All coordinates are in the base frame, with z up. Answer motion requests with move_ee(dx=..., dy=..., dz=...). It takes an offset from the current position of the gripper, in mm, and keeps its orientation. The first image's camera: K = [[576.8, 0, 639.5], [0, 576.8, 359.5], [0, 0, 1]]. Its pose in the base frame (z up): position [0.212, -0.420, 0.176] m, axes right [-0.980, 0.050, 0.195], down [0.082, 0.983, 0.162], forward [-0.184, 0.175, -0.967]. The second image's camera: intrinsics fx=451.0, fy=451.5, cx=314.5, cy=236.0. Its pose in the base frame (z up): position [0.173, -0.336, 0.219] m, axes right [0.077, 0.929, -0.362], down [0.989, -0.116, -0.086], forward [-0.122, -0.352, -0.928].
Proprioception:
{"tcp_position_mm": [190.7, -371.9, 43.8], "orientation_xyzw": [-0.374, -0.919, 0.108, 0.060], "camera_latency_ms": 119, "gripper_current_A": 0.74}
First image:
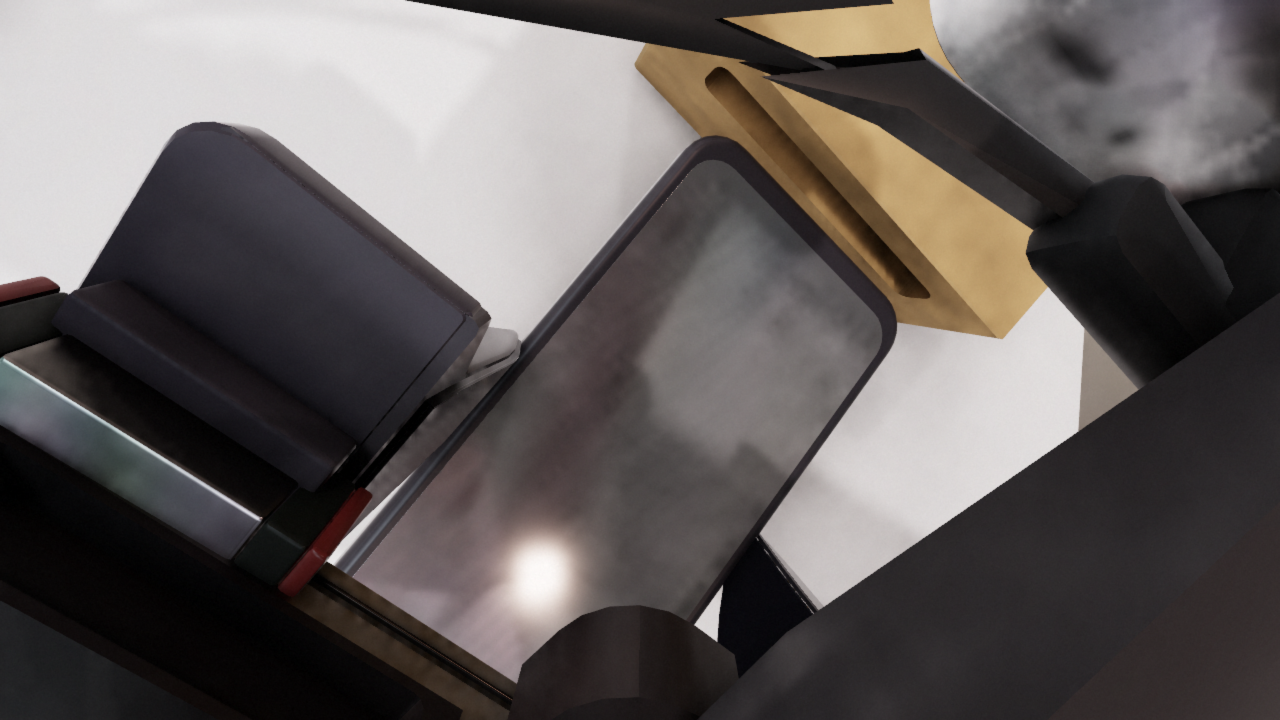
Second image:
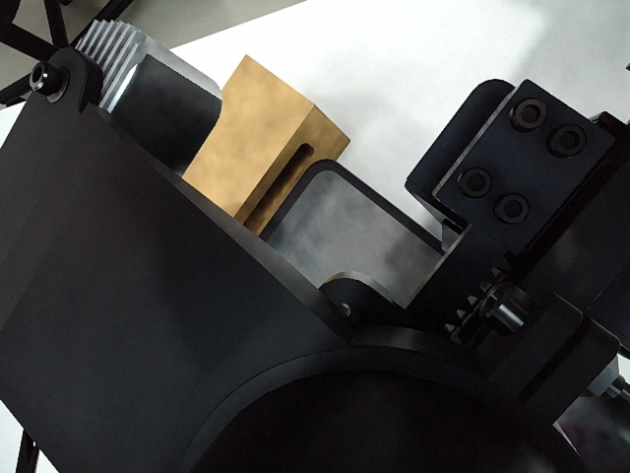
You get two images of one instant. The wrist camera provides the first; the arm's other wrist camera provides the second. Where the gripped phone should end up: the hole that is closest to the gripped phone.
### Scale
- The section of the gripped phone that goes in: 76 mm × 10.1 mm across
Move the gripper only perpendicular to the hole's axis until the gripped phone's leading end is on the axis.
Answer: move_ee(dx=3.1, dy=-3.1, dz=0.3)

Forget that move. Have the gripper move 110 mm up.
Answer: move_ee(dx=0.0, dy=0.0, dz=110.0)
